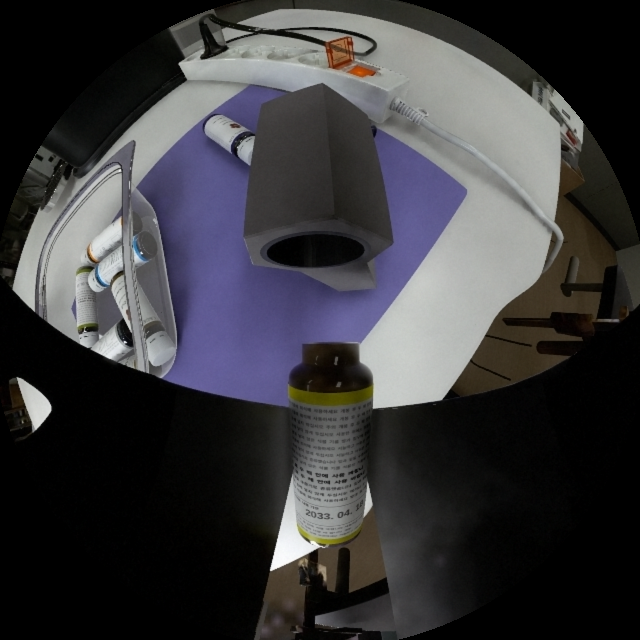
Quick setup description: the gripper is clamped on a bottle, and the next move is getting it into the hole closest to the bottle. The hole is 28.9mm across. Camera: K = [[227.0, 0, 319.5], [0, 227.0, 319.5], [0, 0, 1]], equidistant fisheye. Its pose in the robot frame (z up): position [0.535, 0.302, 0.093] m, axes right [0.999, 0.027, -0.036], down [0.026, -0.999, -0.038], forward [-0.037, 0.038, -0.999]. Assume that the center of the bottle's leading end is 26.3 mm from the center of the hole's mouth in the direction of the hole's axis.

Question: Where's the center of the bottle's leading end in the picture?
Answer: (330, 343)

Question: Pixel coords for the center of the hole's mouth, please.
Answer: (315, 253)

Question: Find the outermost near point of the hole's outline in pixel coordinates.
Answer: (313, 234)

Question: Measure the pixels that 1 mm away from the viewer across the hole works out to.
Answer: 1.1

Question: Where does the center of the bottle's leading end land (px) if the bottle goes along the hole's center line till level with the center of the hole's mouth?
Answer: (326, 251)

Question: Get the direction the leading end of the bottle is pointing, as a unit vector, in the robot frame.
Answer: [-0.04, 1.00, -0.01]

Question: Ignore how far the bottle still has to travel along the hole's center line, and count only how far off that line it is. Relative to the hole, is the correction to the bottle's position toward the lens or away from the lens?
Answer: Away from the lens

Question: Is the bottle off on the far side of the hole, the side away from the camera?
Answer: No

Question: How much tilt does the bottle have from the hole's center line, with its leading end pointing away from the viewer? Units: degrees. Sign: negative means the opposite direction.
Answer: 1

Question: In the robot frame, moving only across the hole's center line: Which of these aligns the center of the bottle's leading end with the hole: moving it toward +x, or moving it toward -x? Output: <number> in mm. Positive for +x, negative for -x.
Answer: -3.3

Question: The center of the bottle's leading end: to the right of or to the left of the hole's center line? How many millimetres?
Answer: 3.2 mm right

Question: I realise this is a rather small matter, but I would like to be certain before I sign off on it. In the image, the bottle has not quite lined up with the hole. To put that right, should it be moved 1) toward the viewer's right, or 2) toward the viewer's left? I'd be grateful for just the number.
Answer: 2

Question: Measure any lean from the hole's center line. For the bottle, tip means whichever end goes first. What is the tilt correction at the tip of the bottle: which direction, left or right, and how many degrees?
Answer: Left, 2°

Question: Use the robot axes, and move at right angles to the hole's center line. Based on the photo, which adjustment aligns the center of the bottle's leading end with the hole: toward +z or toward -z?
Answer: -z
